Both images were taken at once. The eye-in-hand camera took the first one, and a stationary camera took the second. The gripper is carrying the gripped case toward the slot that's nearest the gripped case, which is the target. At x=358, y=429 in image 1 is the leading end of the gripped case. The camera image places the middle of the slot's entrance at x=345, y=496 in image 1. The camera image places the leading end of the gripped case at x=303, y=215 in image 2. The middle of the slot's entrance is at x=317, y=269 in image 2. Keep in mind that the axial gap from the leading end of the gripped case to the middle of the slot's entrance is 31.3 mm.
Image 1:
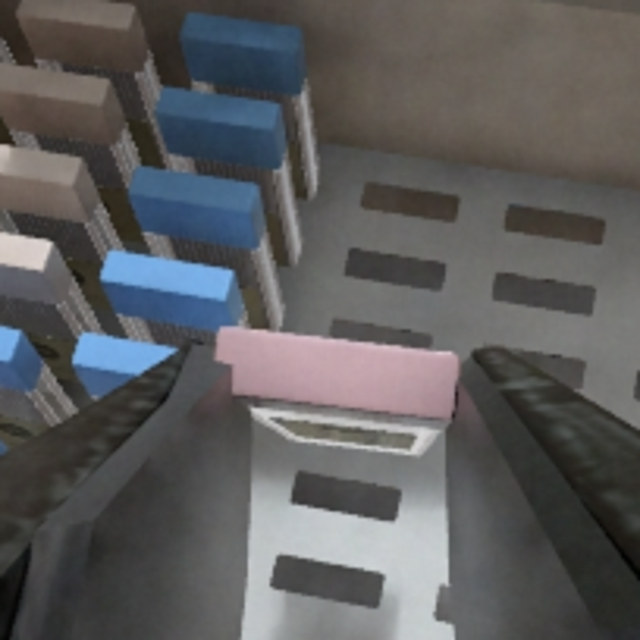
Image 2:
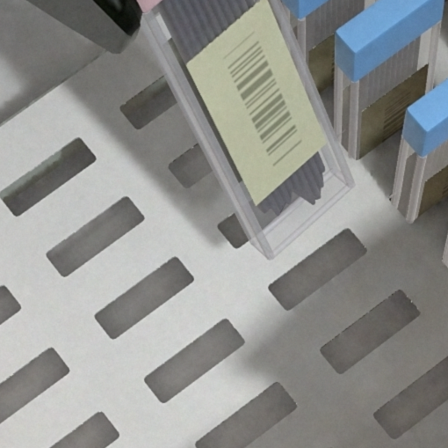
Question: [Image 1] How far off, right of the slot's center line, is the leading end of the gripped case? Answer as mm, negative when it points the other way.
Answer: 3.3

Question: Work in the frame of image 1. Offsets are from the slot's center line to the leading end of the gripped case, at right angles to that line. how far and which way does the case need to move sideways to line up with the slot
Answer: 3.3 mm left
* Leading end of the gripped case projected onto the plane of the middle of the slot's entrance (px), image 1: x=366, y=497
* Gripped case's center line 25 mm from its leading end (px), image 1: x=353, y=417
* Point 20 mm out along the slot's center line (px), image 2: x=318, y=226
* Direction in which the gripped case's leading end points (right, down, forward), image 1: [0.02, 0.11, 0.99]
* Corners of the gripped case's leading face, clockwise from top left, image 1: x=295, y=402, x=426, y=417, x=422, y=456, x=290, y=441

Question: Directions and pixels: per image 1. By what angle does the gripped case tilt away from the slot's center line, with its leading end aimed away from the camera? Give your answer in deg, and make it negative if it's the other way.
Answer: 17.3

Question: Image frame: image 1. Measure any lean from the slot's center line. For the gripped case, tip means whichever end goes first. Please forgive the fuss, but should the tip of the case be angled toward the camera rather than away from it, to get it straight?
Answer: Yes
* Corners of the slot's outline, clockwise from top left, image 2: x=265, y=286, x=347, y=225, x=369, y=251, x=287, y=313
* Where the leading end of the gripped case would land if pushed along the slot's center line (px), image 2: x=303, y=282
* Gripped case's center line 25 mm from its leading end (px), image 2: x=262, y=125

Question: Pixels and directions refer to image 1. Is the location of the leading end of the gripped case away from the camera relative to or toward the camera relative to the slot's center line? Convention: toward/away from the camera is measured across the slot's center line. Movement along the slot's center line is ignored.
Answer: Toward

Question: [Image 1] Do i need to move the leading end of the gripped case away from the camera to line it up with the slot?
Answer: Yes

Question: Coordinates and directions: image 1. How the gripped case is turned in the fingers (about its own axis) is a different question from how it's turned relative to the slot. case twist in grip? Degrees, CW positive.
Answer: +6.7°

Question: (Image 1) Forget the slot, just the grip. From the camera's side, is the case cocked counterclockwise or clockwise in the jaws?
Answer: clockwise
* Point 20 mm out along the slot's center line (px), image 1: x=338, y=455

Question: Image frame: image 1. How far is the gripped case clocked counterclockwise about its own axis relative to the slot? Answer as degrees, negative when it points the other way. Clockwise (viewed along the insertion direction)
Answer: 4.1

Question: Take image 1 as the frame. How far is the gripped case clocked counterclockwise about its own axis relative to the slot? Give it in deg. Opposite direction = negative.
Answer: 4.1
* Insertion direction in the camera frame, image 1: [0.04, 0.40, 0.92]

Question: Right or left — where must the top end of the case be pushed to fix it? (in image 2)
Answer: It must be pushed to the right.
